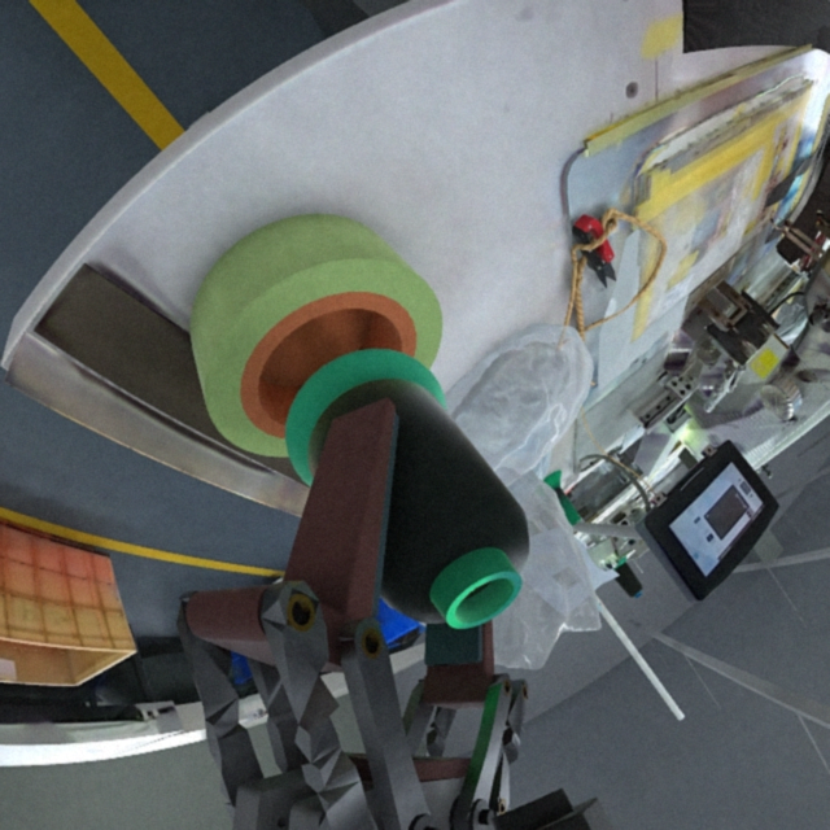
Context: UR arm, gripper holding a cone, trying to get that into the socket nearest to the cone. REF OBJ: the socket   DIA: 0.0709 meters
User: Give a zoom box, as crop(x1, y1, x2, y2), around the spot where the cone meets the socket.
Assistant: crop(140, 270, 570, 700)
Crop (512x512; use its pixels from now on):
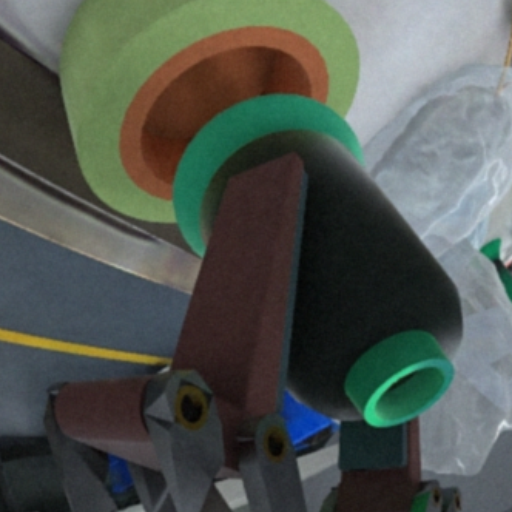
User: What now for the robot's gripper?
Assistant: Swing the cone's tail end 23.7 degrees to the far side, pivoting on its leading end. Shift the cone 1.2 mm left and 4.1 mm to the near side. Then slide it straight in.
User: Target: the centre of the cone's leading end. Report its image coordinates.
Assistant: (271, 189)
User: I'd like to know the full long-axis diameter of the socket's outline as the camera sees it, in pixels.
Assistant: 186 px
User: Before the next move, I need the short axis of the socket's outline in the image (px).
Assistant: 122 px
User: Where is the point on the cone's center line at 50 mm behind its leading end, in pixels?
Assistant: (324, 278)
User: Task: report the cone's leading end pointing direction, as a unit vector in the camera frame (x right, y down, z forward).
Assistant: [-0.38, -0.46, 0.80]
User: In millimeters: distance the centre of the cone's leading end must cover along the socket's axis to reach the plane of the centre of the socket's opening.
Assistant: 31.7 mm
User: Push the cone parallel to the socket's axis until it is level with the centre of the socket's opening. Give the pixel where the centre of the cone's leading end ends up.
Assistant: (235, 129)
